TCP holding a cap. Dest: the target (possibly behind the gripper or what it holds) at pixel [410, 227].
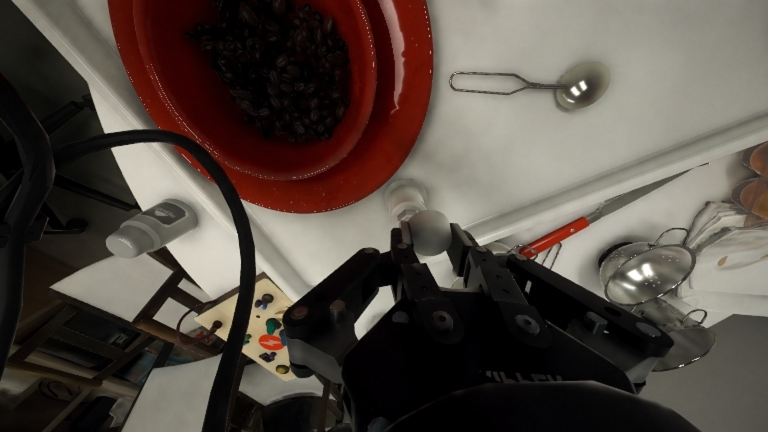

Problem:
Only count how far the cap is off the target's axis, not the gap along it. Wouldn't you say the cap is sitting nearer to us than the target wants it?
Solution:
Yes
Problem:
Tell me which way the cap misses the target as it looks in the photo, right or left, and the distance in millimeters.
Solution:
Right, 13.0 millimeters
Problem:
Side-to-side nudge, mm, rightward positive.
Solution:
-13.0 mm
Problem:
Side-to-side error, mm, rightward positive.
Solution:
13.0 mm
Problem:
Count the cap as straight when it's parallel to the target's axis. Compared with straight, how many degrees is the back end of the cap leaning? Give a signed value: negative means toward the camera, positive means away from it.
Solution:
+6°
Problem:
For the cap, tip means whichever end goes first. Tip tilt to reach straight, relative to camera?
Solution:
6° away from the camera.
